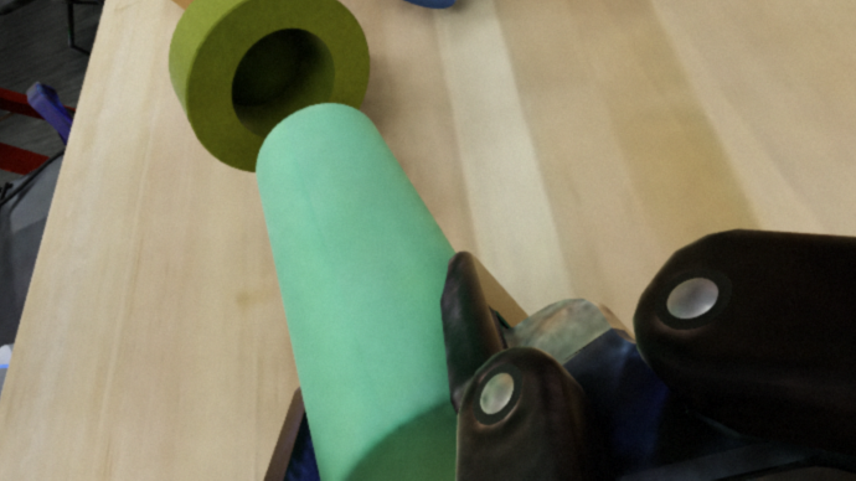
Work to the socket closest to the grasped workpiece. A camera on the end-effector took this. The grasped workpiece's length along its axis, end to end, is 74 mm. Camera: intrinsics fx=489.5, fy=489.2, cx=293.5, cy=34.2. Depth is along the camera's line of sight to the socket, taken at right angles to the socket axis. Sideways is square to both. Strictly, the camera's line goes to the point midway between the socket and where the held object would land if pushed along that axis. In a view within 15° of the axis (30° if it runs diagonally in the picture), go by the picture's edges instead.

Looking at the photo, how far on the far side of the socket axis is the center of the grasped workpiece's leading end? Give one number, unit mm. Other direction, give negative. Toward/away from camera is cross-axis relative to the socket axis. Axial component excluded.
+2.2

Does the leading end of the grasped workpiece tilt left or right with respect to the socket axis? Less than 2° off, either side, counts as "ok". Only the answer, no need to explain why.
Right

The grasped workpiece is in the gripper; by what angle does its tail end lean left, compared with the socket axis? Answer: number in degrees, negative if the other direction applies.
+12
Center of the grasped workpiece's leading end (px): (318, 159)
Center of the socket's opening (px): (285, 85)
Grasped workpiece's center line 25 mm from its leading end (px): (346, 226)

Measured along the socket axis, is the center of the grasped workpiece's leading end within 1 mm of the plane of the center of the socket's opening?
No
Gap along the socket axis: 36.7 mm
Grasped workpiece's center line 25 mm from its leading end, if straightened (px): (366, 213)
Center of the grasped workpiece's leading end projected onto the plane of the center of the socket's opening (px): (271, 105)
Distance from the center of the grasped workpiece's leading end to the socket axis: 8.6 mm
